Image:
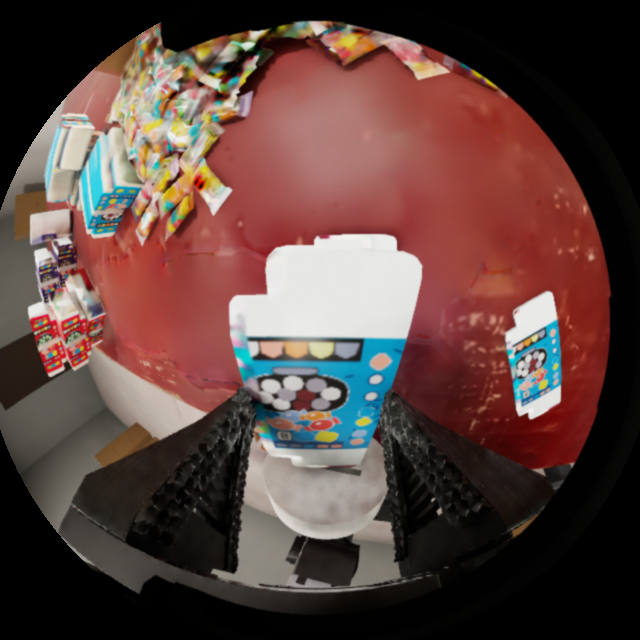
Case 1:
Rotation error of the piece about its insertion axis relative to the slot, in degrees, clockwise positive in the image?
-18

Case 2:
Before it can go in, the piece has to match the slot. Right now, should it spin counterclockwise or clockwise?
clockwise

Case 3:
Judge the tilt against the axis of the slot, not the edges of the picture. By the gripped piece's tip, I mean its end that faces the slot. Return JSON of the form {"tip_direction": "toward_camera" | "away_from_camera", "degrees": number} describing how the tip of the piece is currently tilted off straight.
{"tip_direction": "away_from_camera", "degrees": 12}

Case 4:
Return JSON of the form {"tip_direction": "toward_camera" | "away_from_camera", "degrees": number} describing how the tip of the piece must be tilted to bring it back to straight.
{"tip_direction": "toward_camera", "degrees": 12}

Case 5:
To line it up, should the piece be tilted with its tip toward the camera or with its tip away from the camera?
Tilt it 12° with its tip toward the camera.

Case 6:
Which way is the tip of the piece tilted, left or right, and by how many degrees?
Left, 3 degrees

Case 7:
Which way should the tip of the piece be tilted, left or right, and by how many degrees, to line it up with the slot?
Right, 3 degrees

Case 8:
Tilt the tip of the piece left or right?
Right
